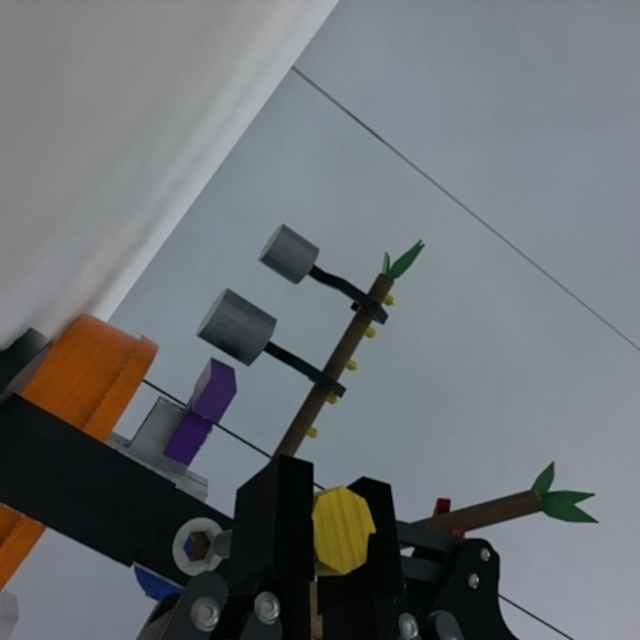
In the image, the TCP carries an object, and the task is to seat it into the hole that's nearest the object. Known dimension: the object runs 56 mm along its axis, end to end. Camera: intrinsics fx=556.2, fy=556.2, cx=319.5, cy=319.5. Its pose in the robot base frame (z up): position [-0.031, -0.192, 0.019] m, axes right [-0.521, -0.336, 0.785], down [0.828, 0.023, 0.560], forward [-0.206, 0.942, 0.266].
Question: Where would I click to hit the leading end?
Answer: (217, 545)
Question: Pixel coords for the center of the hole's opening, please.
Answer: (199, 546)
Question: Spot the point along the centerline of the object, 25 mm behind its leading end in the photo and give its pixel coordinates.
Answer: (263, 539)
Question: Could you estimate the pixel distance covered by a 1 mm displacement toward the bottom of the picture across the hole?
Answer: 4.2
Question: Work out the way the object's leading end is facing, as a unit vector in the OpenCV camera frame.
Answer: [-0.54, 0.36, 0.76]
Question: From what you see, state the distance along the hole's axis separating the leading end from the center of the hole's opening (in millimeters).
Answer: 4.9
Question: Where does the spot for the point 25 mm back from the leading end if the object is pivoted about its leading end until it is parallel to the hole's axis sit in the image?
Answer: (256, 550)
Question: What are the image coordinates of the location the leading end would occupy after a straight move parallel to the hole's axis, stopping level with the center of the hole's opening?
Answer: (211, 544)
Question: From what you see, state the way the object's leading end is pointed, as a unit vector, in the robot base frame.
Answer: [0.43, 0.90, -0.02]
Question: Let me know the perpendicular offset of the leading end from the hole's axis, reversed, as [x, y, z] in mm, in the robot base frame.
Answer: [1.6, -0.6, -2.7]
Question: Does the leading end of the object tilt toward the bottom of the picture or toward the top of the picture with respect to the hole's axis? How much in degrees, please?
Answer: 5.5° down
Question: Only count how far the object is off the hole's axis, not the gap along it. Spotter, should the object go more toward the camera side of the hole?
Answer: Yes
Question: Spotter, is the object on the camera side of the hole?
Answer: No
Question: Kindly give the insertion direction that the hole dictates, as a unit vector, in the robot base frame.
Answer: [0.33, 0.95, 0.00]
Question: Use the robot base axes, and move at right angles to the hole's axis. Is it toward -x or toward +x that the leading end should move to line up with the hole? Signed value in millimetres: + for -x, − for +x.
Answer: -1.6
